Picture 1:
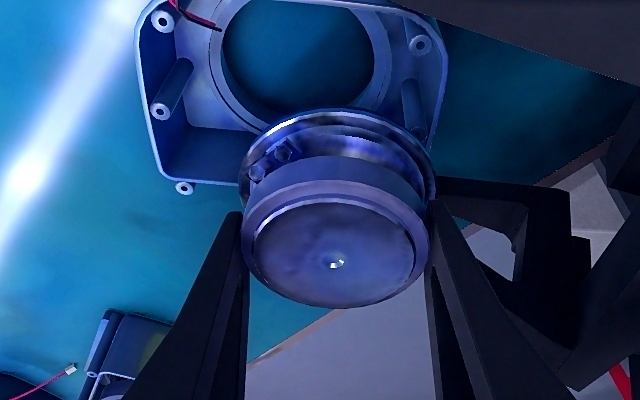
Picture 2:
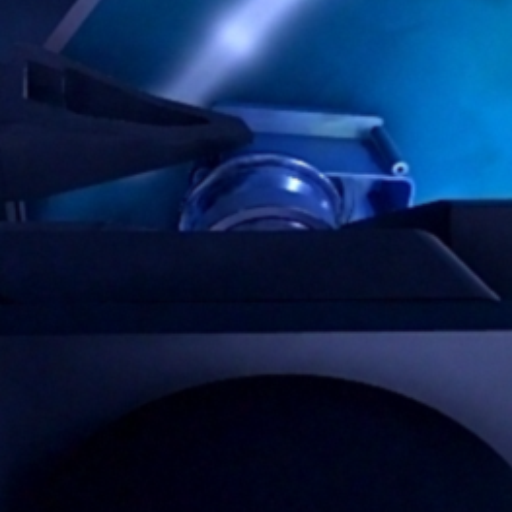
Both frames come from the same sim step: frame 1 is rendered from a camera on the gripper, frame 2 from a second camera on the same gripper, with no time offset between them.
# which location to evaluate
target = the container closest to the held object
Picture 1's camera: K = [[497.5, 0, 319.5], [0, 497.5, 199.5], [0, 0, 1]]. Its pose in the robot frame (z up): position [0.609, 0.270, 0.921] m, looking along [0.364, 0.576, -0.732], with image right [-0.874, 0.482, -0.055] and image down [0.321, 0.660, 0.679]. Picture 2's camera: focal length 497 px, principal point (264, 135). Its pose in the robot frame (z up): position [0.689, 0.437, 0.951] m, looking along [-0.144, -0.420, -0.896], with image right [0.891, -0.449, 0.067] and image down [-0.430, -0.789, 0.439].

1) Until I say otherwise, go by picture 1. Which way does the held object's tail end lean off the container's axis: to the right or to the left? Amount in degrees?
0°
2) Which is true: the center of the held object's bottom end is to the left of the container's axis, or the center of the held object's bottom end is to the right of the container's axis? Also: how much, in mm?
15 mm right
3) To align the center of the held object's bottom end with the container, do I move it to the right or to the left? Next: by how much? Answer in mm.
15 mm left
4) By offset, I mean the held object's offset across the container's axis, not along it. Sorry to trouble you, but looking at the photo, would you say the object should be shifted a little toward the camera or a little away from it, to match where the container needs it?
toward
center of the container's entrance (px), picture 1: (289, 107)
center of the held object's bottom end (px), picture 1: (337, 187)
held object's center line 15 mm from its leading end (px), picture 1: (334, 227)
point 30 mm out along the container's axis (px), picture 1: (276, 181)
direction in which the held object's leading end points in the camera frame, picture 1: [0.06, -0.68, 0.73]
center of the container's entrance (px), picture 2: (295, 241)
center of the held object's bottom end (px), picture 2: (261, 221)
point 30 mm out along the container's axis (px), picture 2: (306, 303)
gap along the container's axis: 12 mm
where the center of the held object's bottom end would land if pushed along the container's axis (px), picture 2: (259, 201)
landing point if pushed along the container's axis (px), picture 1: (338, 161)
